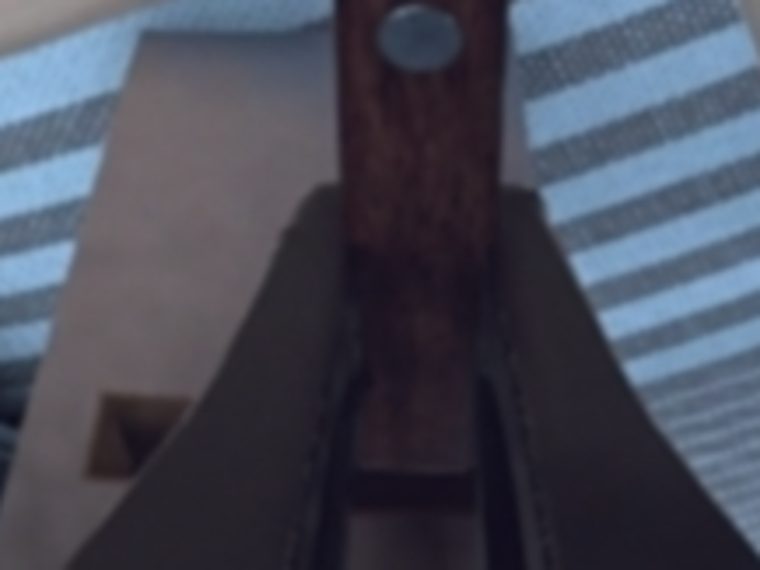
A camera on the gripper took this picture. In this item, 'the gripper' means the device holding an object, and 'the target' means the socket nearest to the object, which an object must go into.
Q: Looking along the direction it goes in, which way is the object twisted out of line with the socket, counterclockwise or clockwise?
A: It's twisted 3.2° clockwise out of line.
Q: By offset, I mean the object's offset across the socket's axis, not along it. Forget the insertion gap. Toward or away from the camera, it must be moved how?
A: Away from the camera
